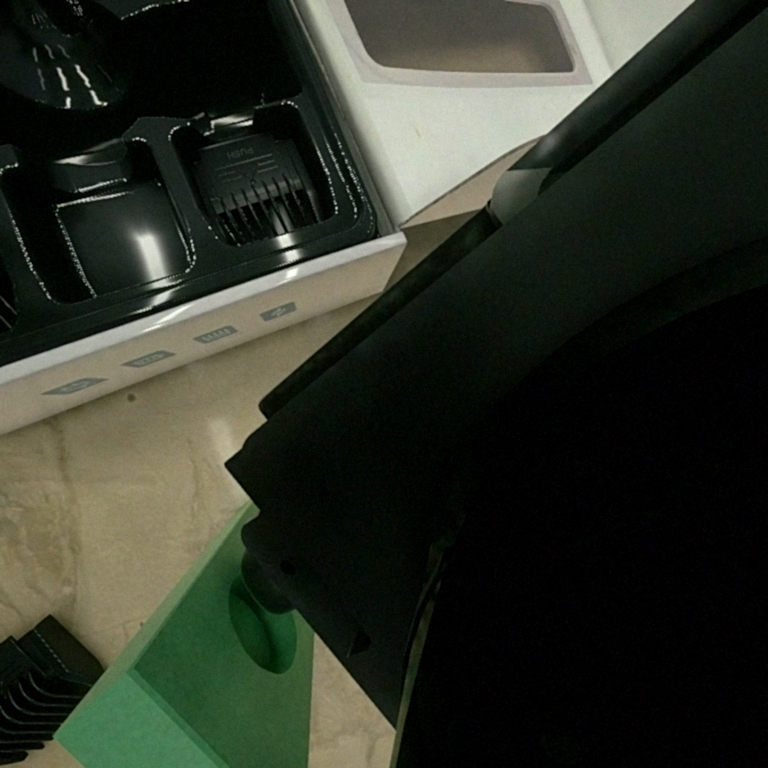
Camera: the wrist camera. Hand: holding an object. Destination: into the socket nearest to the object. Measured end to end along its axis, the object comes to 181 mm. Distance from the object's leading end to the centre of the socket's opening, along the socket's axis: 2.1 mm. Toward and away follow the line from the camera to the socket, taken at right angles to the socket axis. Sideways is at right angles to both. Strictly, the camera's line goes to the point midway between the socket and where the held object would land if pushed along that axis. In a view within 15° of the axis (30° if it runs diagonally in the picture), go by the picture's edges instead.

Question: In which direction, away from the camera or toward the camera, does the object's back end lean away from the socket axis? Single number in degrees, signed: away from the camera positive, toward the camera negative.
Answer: 6.0

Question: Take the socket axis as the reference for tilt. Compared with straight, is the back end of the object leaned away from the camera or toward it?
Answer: Away from the camera

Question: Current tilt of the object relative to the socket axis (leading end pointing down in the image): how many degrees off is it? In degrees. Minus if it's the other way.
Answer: 0.0

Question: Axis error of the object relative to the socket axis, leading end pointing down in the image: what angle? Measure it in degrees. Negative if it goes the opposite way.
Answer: 0.0
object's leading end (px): [256, 586]
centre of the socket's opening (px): [265, 615]
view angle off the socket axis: 63.2°
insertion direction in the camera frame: [-0.76, 0.63, -0.18]
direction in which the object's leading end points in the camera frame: [-0.76, 0.59, -0.28]
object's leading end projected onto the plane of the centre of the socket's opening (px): [251, 591]
